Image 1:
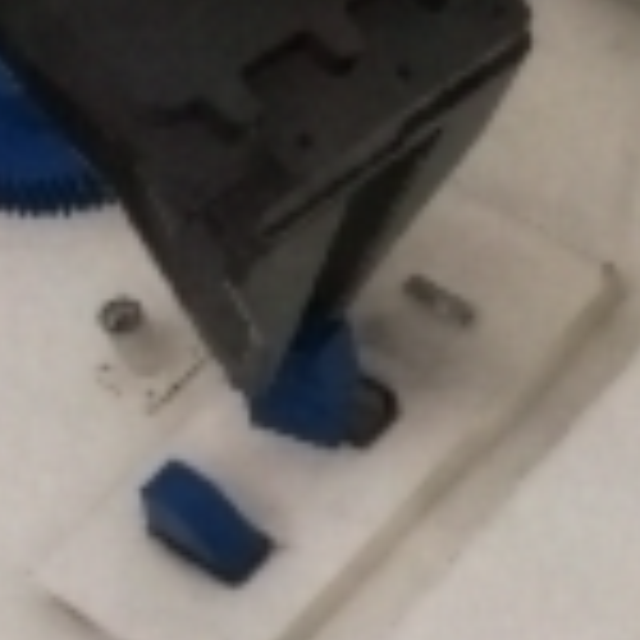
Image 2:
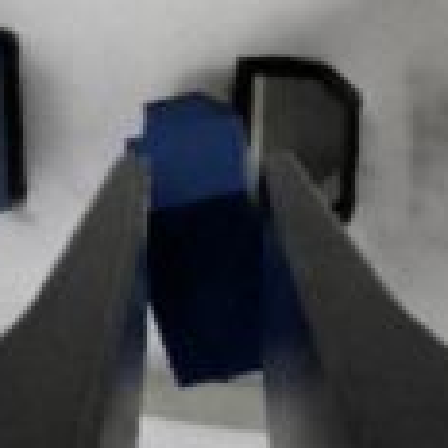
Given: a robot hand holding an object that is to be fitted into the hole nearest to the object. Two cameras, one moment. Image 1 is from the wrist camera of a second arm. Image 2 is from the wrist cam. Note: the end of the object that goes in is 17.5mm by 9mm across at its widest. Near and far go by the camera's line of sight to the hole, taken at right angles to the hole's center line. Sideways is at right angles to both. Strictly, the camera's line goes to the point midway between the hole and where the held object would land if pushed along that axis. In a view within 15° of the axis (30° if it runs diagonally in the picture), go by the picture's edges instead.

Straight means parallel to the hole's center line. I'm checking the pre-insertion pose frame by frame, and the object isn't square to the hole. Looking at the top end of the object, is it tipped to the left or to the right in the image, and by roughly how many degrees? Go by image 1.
To the right, about 10°
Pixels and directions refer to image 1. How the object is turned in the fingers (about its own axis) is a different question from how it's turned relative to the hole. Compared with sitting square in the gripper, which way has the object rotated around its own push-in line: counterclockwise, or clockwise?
It has rotated counterclockwise, by 15 degrees.
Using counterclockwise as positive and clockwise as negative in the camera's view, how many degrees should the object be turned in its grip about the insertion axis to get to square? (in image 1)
-15°
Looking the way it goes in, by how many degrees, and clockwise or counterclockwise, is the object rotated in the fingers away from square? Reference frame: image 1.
It's rotated 15° counterclockwise away from square.
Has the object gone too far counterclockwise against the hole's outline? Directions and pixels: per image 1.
Yes
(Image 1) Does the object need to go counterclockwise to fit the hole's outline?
No
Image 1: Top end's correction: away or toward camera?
toward
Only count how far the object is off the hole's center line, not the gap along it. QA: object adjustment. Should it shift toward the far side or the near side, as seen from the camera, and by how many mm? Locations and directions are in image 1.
Far side, 4.3 mm
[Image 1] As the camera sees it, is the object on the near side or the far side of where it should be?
the near side
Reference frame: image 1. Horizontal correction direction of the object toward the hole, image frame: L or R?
R
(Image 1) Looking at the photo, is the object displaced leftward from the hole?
Yes
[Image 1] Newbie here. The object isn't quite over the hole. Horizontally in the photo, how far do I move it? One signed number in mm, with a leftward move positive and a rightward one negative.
-8.1 mm
